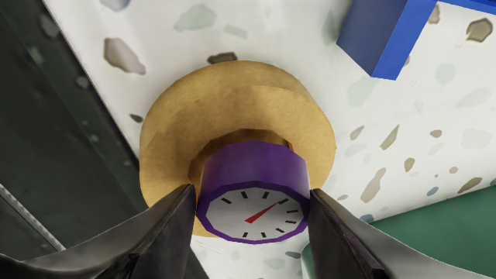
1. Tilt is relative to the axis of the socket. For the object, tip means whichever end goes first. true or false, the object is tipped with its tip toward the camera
true
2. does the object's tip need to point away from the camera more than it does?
yes
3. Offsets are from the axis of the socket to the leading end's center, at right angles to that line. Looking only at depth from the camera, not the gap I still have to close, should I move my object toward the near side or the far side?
Toward the far side.
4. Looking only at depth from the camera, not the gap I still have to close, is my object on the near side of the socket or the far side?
It's on the near side.
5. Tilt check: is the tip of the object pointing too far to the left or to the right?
right
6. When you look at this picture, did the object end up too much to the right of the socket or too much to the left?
right
